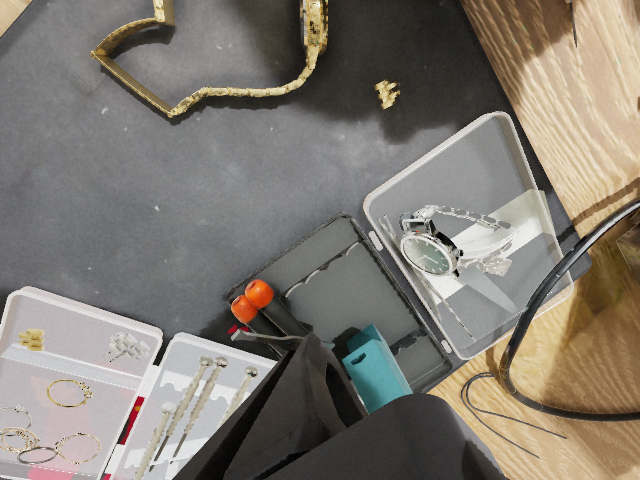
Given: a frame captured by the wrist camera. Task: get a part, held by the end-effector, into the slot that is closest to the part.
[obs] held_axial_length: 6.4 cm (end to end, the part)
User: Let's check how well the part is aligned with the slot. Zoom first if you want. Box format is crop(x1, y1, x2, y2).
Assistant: crop(280, 310, 380, 410)
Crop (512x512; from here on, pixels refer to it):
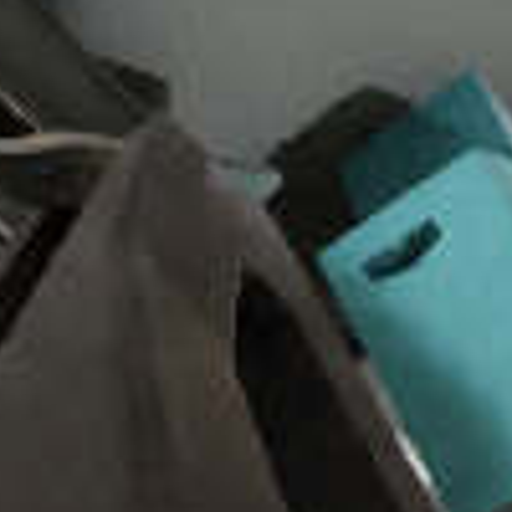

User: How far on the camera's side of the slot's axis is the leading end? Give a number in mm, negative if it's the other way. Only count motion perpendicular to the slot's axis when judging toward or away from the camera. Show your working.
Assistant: Leading end at [256, 201], slot at [403, 254]
Gap along the axis ≈ 15.6 mm
Pushed straight in, it lands at [327, 214]
Its miss has a component of 81.3 px away from the camera
Scale that way ≈ 9.88 px/mm
Offset = 81.3 / 9.88 = 8.2 mm
Final answer: -8.2

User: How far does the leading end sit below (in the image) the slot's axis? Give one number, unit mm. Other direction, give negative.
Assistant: -2.4

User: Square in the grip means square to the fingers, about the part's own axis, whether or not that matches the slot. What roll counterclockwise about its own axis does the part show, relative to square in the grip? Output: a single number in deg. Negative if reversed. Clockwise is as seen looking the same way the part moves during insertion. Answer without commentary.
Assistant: 12

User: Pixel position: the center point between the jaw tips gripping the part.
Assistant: [162, 204]

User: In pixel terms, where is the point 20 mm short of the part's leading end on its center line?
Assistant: [145, 184]

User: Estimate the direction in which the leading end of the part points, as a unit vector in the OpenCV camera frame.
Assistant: [0.46, 0.34, 0.82]

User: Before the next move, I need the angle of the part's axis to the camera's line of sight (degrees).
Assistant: 26°

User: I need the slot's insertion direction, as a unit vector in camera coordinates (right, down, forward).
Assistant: [0.46, 0.35, 0.82]

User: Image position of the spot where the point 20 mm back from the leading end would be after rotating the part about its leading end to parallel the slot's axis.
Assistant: [147, 181]

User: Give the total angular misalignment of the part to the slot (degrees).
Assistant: 1°
